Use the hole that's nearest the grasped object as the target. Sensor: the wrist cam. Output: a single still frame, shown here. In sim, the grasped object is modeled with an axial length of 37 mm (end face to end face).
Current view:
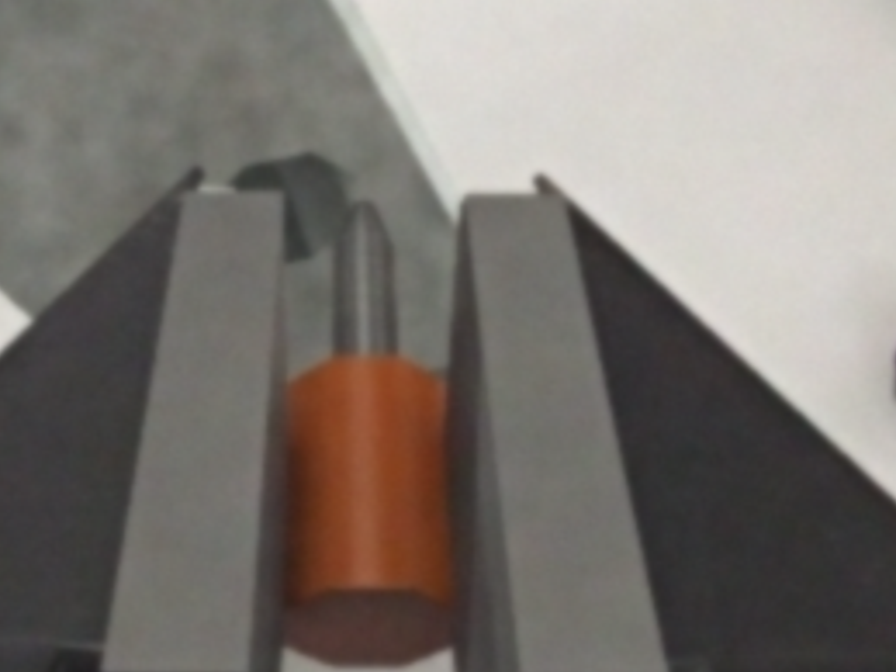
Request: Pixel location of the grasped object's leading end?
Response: (363, 205)
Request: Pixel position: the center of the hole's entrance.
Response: (280, 214)
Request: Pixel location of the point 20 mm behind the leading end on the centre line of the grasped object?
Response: (366, 412)
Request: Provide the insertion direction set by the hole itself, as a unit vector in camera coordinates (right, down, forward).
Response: [-0.29, -0.73, 0.62]
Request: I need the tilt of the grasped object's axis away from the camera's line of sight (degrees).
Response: 49
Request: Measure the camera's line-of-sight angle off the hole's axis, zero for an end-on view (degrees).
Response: 49
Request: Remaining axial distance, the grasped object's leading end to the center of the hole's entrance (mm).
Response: 4.2 mm
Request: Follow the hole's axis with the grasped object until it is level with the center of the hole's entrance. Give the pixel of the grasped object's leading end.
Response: (348, 170)
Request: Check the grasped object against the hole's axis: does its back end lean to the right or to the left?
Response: left
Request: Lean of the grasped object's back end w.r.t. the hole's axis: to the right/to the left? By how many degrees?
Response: 17° left
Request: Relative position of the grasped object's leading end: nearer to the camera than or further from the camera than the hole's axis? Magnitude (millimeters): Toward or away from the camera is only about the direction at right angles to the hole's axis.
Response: 2.0 mm nearer
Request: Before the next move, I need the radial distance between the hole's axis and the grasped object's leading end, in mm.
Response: 6.9
